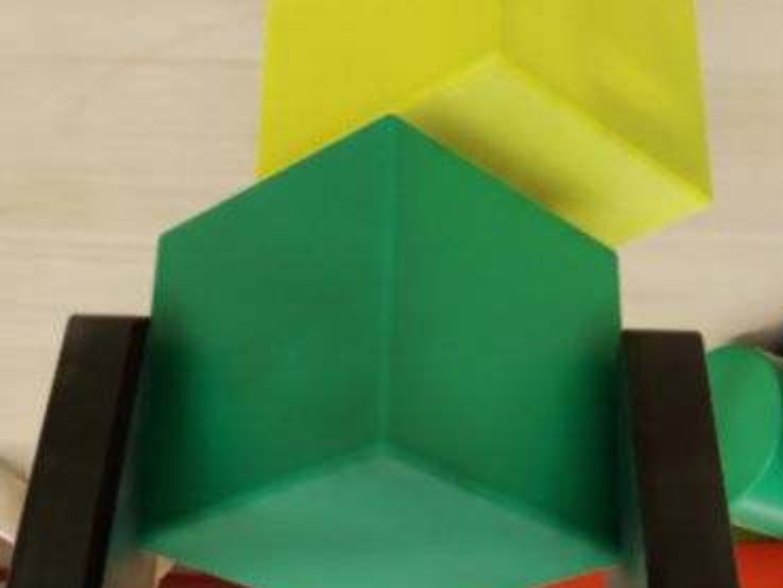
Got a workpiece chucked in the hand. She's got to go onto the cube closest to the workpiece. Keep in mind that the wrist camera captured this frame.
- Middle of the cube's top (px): (485, 199)
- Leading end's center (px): (389, 241)
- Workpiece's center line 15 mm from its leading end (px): (385, 394)
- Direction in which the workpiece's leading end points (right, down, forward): [0.01, -0.86, 0.52]
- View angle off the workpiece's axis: 59°
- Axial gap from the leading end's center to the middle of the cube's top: 3.0 mm
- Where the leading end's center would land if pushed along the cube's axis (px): (390, 212)
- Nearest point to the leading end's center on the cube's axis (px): (486, 228)
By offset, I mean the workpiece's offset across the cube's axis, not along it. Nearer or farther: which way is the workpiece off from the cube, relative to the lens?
Farther
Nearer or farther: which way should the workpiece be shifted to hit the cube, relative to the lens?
Nearer
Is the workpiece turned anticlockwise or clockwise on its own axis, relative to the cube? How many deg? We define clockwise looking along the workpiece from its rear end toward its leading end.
0°
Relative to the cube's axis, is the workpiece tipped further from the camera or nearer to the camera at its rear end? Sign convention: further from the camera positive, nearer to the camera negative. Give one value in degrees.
0
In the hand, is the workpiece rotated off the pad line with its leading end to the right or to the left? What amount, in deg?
0°
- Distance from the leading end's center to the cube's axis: 8.8 mm
